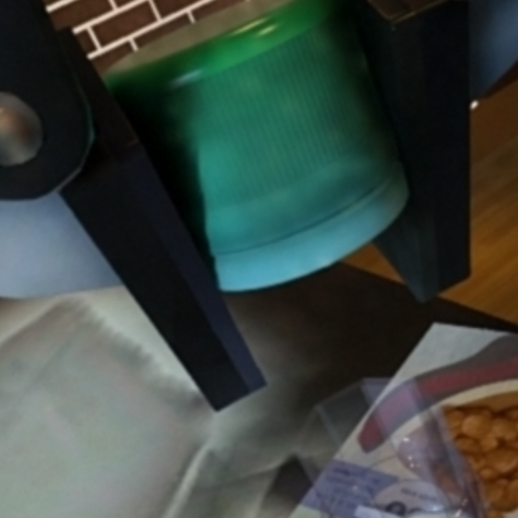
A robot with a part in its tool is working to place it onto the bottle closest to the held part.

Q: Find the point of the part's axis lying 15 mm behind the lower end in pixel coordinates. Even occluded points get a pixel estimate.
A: (240, 88)

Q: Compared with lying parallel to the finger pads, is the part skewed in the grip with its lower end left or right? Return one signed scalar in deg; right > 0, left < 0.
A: 0.1

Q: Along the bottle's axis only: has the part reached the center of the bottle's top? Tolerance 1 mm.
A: no

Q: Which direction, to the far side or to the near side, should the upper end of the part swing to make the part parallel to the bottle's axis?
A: near side

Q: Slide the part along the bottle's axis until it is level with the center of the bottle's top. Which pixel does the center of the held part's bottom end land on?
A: (373, 399)

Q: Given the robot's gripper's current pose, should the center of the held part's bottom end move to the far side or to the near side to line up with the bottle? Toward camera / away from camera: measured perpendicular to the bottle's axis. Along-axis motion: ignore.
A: near side

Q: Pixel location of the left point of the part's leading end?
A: (194, 274)

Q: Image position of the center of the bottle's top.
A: (364, 426)

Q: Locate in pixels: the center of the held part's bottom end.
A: (299, 228)

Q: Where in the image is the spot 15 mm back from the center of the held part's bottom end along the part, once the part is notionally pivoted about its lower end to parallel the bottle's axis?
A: (240, 89)

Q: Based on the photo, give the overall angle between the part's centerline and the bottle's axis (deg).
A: 2.6
